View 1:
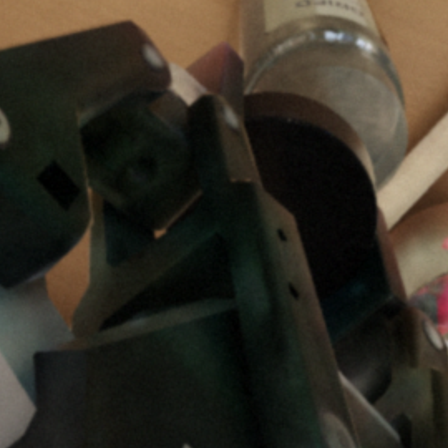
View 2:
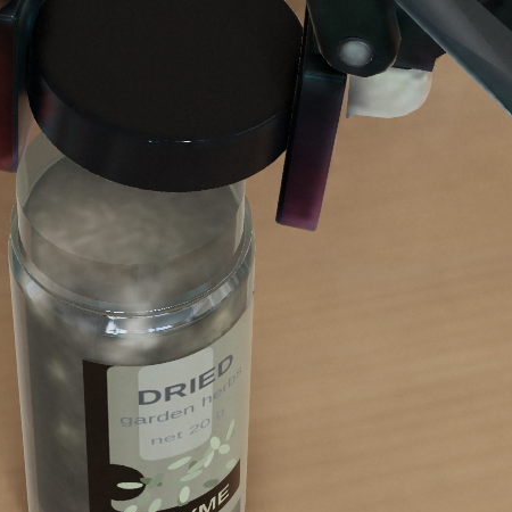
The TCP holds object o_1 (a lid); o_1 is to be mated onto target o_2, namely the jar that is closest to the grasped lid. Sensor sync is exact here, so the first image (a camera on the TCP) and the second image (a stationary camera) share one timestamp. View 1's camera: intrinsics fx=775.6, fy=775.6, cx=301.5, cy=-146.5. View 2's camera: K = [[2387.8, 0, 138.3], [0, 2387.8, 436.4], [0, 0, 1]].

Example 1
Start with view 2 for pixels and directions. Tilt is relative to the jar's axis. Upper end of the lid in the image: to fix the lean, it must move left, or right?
left
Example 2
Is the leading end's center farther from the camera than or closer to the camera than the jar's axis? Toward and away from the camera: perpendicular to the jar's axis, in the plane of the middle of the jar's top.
farther
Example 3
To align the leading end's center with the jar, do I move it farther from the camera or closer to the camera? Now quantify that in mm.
12.9 mm closer
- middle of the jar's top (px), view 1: (328, 140)
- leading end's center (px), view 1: (272, 186)
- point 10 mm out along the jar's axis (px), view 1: (333, 168)
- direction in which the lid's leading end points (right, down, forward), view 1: [0.00, -0.16, 0.99]
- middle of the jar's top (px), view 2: (130, 179)
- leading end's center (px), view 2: (165, 93)
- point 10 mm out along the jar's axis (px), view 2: (129, 133)
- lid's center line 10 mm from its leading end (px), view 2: (171, 46)
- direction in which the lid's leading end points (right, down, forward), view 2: [-0.08, 0.62, 0.78]
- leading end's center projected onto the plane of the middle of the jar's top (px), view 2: (165, 120)
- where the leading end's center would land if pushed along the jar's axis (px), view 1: (271, 169)
